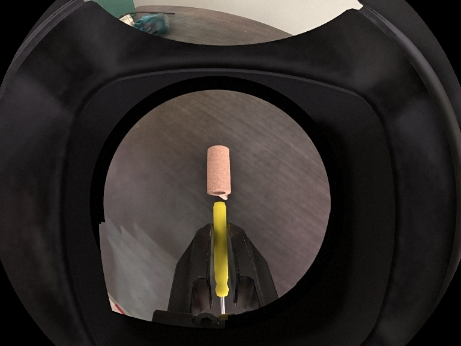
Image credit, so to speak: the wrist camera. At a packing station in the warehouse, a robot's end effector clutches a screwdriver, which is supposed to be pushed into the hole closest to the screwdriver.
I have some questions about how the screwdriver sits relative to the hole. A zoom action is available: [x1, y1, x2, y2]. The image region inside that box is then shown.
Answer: [160, 170, 260, 270]
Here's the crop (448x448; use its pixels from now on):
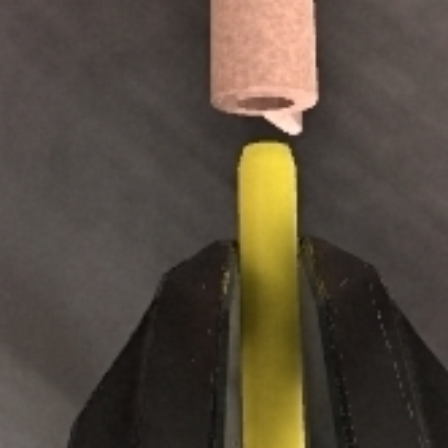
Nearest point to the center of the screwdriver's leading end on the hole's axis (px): (265, 150)
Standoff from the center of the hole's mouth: 7.4 mm
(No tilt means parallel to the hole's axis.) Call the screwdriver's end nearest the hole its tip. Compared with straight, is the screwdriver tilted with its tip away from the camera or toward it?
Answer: It's tilted with its tip away from the camera.
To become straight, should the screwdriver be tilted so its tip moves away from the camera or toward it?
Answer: It should be tilted so its tip moves toward the camera.
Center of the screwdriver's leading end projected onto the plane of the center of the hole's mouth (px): (265, 99)
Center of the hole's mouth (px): (264, 103)
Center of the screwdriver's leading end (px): (266, 147)
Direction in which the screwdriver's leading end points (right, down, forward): [-0.03, -0.91, 0.41]
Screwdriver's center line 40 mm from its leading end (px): (273, 417)
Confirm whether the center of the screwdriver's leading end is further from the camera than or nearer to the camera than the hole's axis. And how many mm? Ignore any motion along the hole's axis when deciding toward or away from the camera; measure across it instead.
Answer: Nearer, 2.7 mm
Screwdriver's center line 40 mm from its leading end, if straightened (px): (276, 414)
